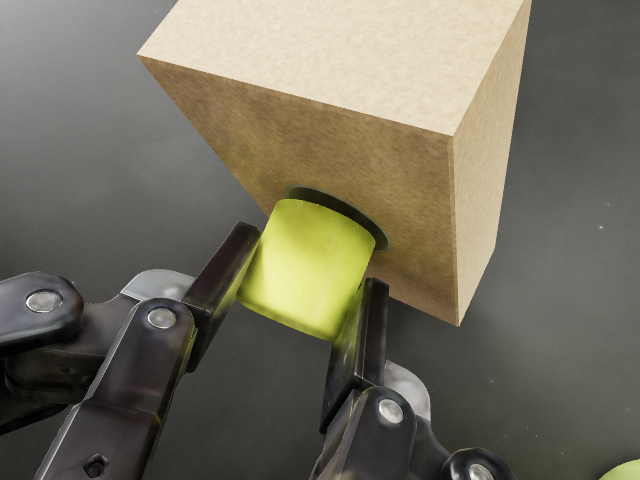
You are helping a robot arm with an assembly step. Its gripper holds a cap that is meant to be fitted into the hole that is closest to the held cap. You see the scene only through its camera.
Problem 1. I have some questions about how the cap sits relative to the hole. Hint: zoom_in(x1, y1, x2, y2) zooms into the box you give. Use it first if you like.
zoom_in(230, 120, 480, 370)
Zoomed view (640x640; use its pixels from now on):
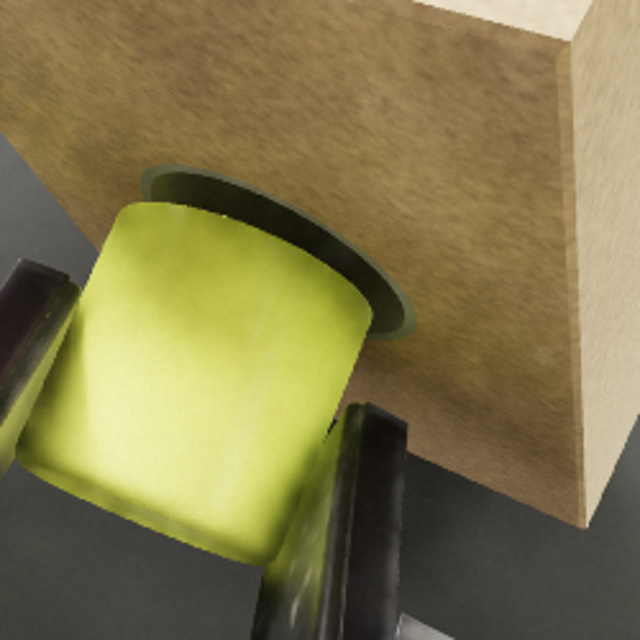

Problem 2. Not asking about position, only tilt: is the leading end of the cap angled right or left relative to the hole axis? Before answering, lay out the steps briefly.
Leading end at (244, 269)
20 mm back along its center line: (174, 433)
If it were straight, that would be at (155, 423)
The difference has a component of 21.3 px right
At about 9.25 px/mm, that's 21.3 / 9.25 = 2.3 mm
Its back end leans asin(2.3 / 20) = 7° that way, so its leading end points left
=> Left

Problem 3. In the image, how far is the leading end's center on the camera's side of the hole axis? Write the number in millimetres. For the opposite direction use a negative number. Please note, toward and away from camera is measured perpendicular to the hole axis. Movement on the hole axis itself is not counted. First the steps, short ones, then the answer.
Leading end at (244, 269), hole at (274, 257)
Gap along the axis ≈ 2.3 mm
Pushed straight in, it lands at (253, 253)
Its miss has a component of 6.5 px away from the camera
Scale that way ≈ 2.71 px/mm
Offset = 6.5 / 2.71 = 2.4 mm
=> -2.4

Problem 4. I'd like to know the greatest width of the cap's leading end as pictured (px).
273 px

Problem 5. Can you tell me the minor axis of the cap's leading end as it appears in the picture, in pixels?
79 px

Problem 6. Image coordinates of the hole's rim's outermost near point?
(300, 215)

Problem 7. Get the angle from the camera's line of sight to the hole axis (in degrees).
72°

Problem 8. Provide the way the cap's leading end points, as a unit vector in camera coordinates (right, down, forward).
[0.38, -0.89, 0.25]
